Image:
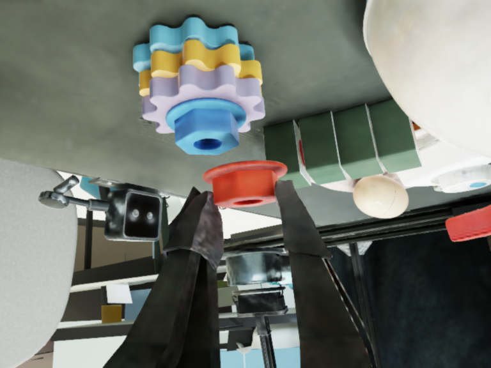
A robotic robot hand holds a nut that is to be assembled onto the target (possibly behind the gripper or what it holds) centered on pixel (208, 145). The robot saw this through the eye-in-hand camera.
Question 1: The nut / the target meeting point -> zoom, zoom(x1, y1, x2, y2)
zoom(140, 80, 350, 290)
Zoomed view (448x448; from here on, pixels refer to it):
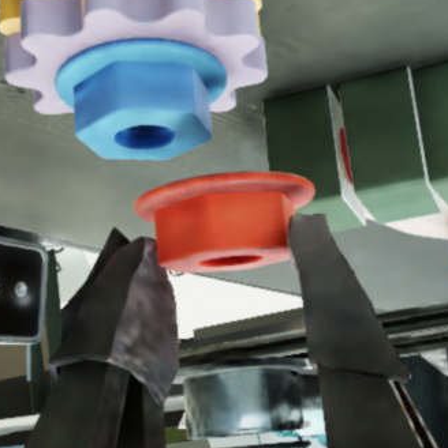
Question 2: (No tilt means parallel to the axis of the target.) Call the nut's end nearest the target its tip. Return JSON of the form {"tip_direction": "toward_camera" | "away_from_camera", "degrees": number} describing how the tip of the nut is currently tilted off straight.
{"tip_direction": "toward_camera", "degrees": 5}
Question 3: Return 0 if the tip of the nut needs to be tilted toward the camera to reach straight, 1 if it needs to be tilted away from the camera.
1
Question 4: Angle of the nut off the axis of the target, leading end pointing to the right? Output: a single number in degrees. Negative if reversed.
-1
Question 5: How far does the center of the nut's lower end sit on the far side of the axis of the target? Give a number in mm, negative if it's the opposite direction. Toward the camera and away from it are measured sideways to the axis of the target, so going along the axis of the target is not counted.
-1.9
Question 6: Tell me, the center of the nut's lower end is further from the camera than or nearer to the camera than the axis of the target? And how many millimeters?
1.9 mm nearer
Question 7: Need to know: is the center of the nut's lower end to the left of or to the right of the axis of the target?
right
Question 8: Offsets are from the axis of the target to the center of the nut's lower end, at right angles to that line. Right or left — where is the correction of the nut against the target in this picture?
Left
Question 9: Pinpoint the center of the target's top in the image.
(145, 138)
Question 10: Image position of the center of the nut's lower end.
(223, 194)
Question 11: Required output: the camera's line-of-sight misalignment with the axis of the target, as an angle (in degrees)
67
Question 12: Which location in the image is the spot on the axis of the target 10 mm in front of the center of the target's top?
(148, 186)
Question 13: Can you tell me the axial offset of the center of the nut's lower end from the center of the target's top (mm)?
13.5
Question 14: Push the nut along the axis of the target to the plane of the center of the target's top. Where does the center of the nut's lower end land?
(218, 130)
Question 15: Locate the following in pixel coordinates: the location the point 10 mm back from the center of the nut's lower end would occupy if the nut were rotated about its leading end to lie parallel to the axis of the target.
(228, 244)
